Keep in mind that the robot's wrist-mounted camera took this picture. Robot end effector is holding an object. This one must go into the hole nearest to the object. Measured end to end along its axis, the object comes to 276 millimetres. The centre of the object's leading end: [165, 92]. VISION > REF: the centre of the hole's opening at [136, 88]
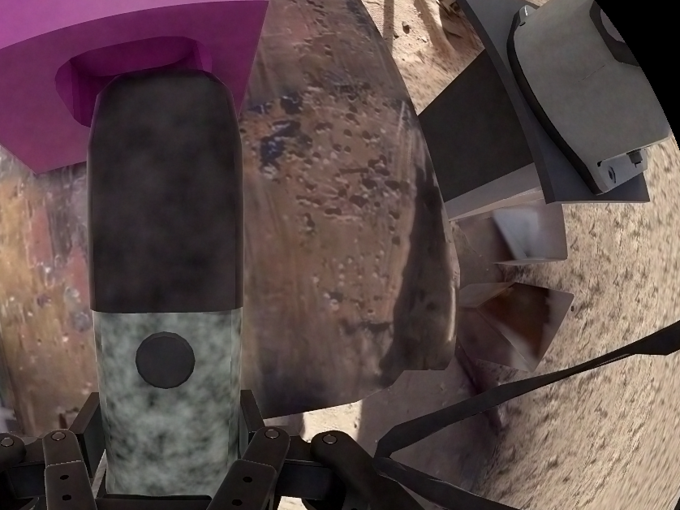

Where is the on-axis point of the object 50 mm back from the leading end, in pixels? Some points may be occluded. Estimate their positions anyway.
[166, 208]
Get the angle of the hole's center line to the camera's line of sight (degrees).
54.4 degrees
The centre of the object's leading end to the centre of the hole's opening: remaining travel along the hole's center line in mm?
6 mm
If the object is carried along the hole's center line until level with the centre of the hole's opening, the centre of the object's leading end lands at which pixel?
[163, 81]
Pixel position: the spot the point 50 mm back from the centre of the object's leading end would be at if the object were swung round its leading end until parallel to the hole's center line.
[185, 202]
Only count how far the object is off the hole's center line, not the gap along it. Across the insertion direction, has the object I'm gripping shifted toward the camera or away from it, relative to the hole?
It has shifted toward the camera.
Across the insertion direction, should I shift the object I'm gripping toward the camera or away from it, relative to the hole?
I should shift it away from the camera.
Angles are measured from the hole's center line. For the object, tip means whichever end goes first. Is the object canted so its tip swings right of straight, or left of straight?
Right
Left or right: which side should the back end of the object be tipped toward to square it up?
Right
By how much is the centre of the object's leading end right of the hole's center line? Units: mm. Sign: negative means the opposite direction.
11
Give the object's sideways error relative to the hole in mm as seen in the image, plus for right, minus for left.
+11 mm
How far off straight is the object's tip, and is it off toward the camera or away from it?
9.3°, toward the camera
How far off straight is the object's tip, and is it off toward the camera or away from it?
9.3°, toward the camera
